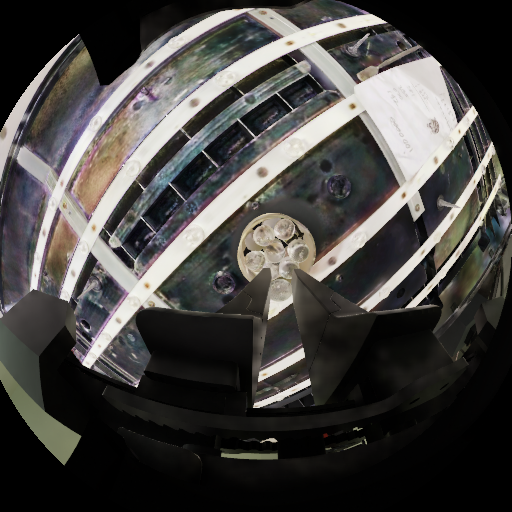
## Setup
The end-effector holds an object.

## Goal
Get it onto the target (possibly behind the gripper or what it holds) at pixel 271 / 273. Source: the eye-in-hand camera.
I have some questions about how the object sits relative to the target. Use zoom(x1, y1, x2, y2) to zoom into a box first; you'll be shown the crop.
zoom(230, 230, 330, 330)
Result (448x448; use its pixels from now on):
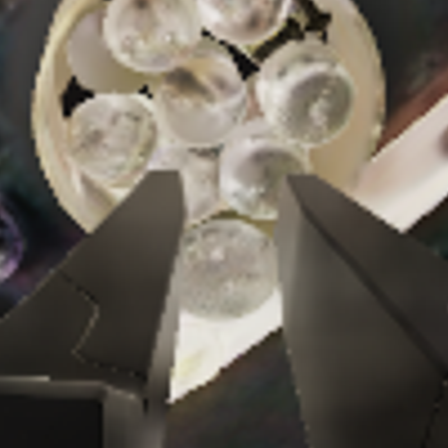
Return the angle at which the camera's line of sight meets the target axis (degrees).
27°
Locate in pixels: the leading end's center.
(222, 268)
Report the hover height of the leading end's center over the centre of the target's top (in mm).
31.3 mm
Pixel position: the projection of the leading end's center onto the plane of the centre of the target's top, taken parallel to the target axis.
(191, 172)
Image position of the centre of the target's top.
(184, 193)
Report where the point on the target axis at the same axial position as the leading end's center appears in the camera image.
(212, 292)
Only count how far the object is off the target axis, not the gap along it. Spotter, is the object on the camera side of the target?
Yes
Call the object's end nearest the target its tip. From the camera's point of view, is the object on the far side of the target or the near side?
The near side
